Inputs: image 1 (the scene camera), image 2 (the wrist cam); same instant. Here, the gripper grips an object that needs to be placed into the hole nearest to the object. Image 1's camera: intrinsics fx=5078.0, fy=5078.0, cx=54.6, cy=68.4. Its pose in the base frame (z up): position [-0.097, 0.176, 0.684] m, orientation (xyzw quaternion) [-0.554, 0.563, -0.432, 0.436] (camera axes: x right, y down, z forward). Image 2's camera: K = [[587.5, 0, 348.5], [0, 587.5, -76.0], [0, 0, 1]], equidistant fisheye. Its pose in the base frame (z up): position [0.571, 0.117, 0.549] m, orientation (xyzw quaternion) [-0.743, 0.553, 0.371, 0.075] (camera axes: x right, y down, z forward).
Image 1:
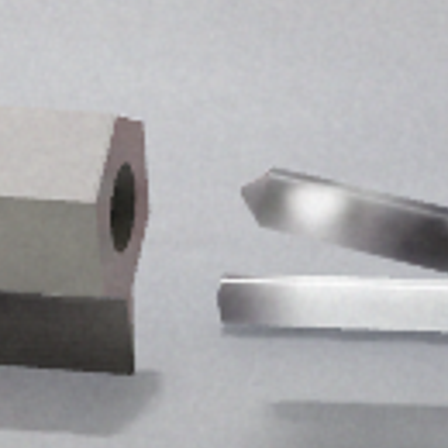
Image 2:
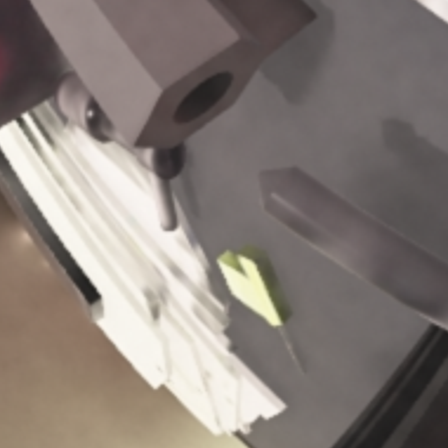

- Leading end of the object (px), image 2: x=259, y=173
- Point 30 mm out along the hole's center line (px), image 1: x=359, y=224
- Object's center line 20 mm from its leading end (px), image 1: x=398, y=228
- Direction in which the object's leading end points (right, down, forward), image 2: [-0.82, -0.51, 0.25]
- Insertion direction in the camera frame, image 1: [-0.96, -0.06, 0.28]
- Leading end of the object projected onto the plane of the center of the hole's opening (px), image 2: x=192, y=97
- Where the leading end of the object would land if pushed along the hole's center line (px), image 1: x=128, y=182
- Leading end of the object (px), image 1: x=241, y=190
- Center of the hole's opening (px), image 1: x=123, y=207
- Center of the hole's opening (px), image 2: x=203, y=98

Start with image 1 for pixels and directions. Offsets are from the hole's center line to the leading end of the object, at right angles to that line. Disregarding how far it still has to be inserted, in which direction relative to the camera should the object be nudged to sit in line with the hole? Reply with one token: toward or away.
toward

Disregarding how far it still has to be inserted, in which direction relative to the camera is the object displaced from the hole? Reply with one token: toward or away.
away

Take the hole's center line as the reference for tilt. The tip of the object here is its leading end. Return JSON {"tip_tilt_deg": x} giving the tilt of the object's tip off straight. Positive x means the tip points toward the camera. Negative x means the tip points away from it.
{"tip_tilt_deg": 6}

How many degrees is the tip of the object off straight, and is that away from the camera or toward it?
6°, toward the camera
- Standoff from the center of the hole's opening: 14.4 mm
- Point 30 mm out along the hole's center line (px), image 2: x=346, y=251
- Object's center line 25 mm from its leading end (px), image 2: x=415, y=277

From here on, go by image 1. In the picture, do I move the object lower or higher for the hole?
Move it lower in the picture.

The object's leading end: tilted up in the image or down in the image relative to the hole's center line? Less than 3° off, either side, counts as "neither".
Up

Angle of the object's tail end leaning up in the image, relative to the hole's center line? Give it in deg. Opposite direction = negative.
-10
